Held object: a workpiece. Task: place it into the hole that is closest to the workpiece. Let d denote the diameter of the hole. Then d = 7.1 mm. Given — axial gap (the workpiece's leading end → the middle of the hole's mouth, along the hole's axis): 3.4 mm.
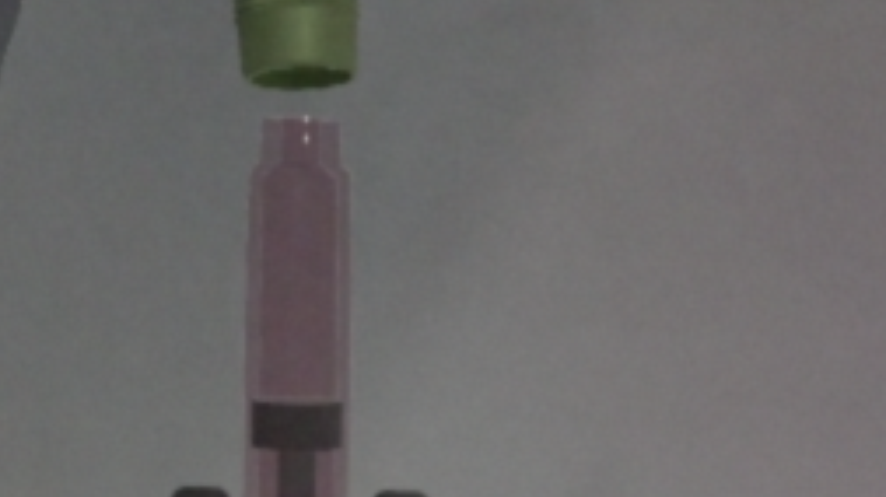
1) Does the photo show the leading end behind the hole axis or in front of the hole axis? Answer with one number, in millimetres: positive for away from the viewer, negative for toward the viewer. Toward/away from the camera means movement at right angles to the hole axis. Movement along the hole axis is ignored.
-3.0
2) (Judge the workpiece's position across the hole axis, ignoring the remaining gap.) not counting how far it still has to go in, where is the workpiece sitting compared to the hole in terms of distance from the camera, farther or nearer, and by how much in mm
nearer, 3.0 mm
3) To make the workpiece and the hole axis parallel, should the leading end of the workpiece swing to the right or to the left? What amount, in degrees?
Left, 4°
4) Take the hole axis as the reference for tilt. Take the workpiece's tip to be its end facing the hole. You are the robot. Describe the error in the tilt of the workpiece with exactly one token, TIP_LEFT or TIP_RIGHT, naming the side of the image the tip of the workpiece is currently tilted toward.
TIP_RIGHT
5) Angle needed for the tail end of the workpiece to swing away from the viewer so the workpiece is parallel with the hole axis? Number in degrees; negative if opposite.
-8
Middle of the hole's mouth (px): (301, 78)
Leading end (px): (301, 118)
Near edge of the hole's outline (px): (300, 67)
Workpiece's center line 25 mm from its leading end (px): (296, 473)
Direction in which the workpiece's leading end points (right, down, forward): [0.03, -0.98, -0.17]
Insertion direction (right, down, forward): [-0.06, -1.00, -0.04]
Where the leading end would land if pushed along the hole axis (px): (298, 69)
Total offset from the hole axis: 3.0 mm
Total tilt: 9°
